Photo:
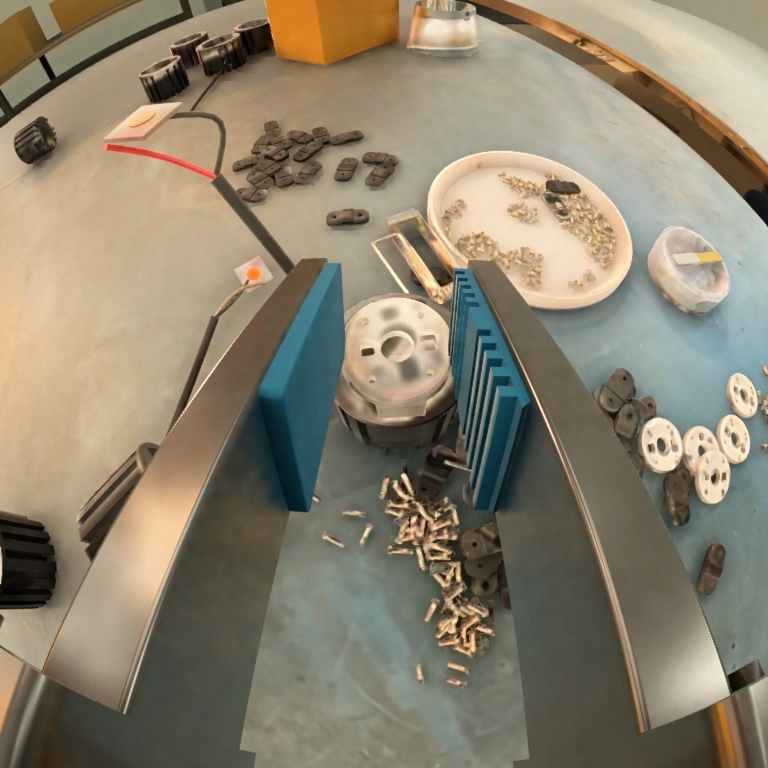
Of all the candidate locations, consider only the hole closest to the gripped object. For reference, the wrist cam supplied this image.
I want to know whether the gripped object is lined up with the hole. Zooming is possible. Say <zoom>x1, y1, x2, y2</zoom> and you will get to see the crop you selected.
<zoom>200, 170, 620, 590</zoom>
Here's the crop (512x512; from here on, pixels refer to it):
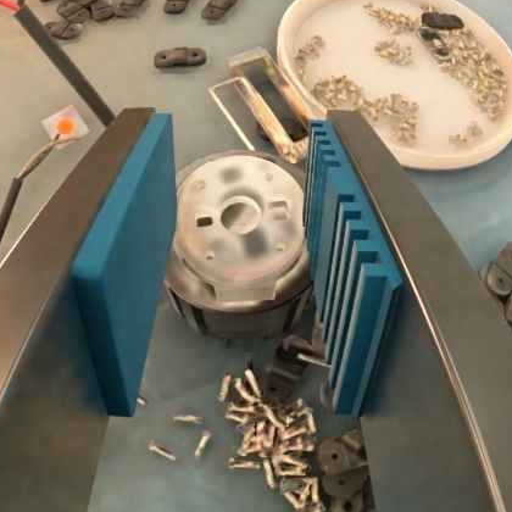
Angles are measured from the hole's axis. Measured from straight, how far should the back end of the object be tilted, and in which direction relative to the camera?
4°, away from the camera
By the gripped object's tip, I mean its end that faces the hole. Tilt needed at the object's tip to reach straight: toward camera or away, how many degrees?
Toward, 4°
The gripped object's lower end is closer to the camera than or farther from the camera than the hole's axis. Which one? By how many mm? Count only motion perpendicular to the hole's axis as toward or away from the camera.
closer, 17.2 mm
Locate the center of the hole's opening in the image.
(239, 224)
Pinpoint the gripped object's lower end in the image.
(240, 220)
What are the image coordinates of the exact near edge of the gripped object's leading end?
(241, 286)
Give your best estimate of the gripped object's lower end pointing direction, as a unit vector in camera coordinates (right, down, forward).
[0.03, 0.32, 0.95]
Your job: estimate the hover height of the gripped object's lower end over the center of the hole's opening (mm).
35.5 mm
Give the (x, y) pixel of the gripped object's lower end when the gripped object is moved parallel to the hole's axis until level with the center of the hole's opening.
(241, 284)
